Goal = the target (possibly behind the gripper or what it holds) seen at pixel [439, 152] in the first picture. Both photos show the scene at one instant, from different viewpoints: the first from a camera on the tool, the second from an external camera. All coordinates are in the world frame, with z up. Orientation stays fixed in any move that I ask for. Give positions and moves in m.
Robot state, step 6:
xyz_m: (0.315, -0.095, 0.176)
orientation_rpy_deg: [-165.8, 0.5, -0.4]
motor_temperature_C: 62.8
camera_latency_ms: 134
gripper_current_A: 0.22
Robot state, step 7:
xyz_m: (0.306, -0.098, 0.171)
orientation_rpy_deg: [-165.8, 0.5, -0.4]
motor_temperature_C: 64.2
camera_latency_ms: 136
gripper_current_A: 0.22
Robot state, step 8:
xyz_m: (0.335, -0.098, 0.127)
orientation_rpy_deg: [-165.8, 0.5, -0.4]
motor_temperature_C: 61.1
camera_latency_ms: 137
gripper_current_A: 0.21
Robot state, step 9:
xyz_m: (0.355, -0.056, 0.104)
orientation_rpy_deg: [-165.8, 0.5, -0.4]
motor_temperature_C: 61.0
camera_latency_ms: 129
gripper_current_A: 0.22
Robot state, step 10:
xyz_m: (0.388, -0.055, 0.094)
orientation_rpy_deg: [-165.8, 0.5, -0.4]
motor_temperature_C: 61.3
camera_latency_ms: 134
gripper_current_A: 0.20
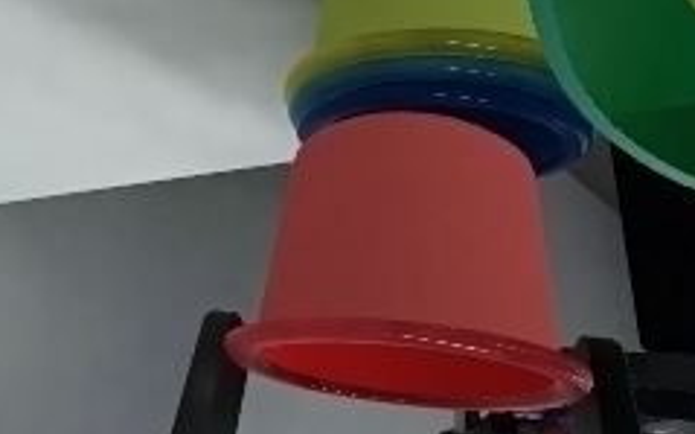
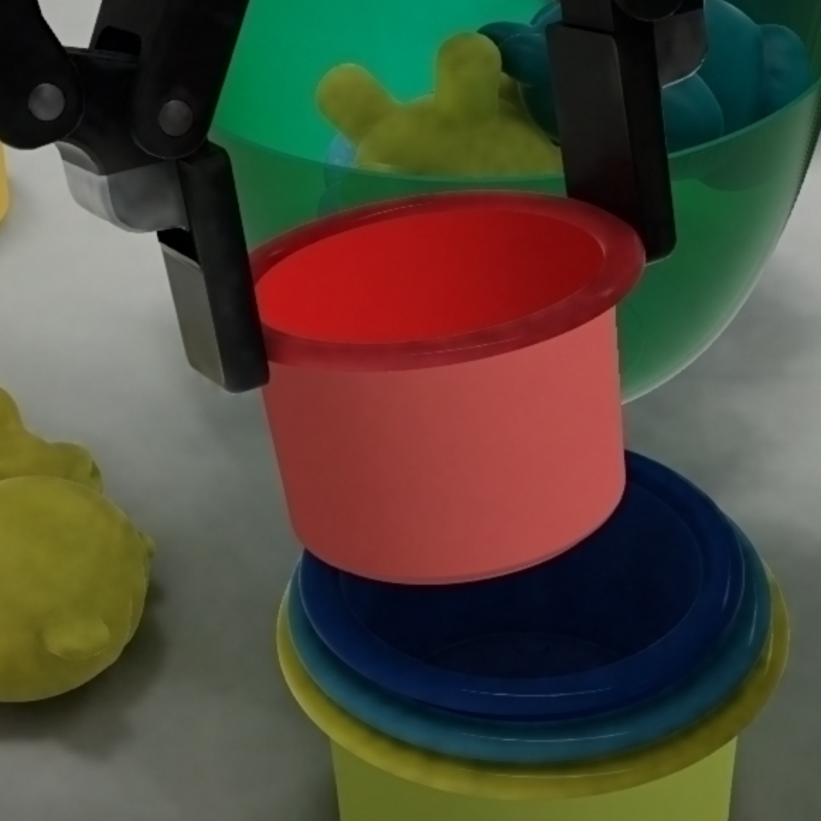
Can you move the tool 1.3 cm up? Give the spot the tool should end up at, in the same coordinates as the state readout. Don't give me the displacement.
(0.388, -0.055, 0.107)

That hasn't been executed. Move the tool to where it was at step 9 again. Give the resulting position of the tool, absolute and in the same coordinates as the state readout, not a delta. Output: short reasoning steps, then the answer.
Now at (0.388, -0.055, 0.094)
Move by (-0.033, -0.001, 0.010)
x: 0.388 - 0.033 = 0.355
y: -0.055 - 0.001 = -0.056
z: 0.094 + 0.010 = 0.104
Final answer: (0.355, -0.056, 0.104)
